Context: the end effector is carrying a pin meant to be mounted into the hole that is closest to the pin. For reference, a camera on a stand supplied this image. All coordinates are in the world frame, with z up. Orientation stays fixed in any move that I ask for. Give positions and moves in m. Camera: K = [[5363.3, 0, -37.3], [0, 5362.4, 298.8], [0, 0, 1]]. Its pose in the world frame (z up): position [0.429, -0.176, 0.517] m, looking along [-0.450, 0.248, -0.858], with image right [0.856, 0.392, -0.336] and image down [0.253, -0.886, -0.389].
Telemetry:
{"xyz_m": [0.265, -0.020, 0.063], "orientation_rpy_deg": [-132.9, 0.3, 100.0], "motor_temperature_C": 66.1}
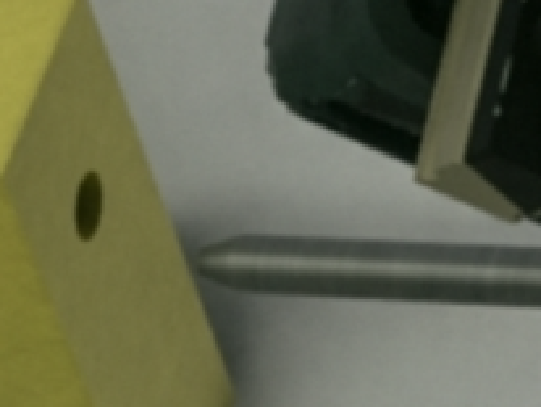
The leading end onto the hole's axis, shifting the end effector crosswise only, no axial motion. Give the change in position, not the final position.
[-0.001, 0.005, -0.001]
